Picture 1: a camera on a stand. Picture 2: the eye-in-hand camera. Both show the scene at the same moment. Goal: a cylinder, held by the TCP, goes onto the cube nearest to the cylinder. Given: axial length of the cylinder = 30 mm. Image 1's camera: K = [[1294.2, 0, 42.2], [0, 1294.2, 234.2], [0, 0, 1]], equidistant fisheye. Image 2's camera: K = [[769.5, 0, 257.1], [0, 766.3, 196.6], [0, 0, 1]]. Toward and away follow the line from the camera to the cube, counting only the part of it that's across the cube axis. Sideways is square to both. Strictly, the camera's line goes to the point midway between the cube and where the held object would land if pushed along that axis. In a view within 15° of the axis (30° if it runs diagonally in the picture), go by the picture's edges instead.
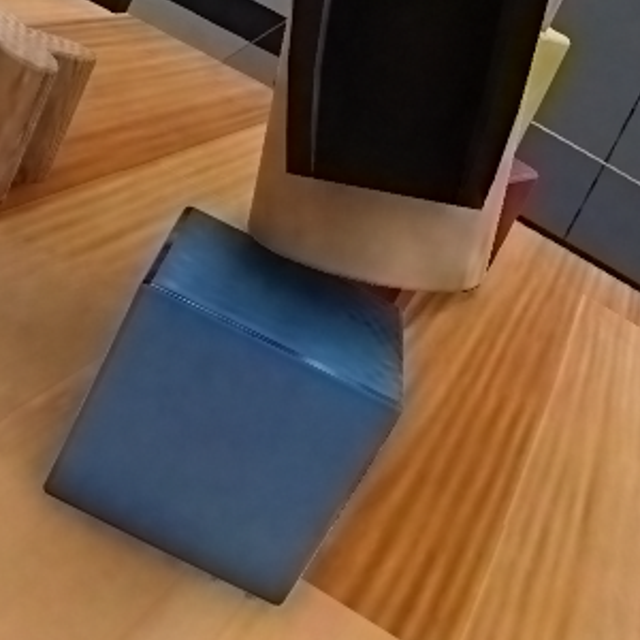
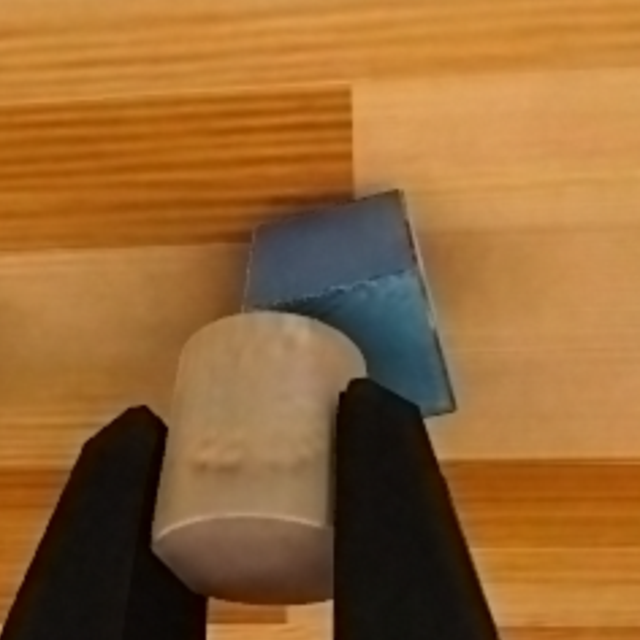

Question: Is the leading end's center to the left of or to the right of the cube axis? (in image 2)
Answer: Left

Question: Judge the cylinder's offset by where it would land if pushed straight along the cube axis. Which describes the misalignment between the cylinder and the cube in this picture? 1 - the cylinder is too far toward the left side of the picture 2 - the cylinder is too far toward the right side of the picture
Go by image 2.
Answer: 1

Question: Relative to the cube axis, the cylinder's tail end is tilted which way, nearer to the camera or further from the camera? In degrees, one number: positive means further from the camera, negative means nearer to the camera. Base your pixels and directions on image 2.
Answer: 15.0

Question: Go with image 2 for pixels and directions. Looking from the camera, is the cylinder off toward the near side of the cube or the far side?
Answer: Near side

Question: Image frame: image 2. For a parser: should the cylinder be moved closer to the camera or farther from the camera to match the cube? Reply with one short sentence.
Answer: It should be moved farther from the camera.

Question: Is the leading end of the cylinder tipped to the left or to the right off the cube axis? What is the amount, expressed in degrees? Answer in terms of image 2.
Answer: Right, 1.1 degrees

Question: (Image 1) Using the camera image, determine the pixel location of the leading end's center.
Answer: (365, 253)

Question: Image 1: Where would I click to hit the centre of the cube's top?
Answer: (287, 295)

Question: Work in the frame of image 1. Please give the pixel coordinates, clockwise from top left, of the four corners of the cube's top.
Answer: (185, 201), (408, 309), (407, 409), (139, 279)

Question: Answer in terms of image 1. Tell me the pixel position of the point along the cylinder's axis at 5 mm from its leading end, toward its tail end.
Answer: (374, 213)

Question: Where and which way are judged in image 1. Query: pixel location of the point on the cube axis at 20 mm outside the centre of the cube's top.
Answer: (366, 139)

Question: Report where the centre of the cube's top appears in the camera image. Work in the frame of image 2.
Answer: (352, 364)

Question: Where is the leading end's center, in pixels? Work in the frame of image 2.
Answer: (272, 367)

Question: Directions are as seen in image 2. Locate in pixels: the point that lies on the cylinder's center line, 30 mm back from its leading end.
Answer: (260, 563)

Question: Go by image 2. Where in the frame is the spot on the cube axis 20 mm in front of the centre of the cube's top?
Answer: (360, 458)

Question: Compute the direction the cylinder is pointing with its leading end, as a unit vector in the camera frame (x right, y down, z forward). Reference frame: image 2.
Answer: [0.06, -0.68, 0.73]

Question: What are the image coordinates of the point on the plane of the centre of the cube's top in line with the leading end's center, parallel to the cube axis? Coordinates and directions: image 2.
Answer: (273, 347)

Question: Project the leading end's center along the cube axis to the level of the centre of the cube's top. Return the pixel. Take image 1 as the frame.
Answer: (347, 288)
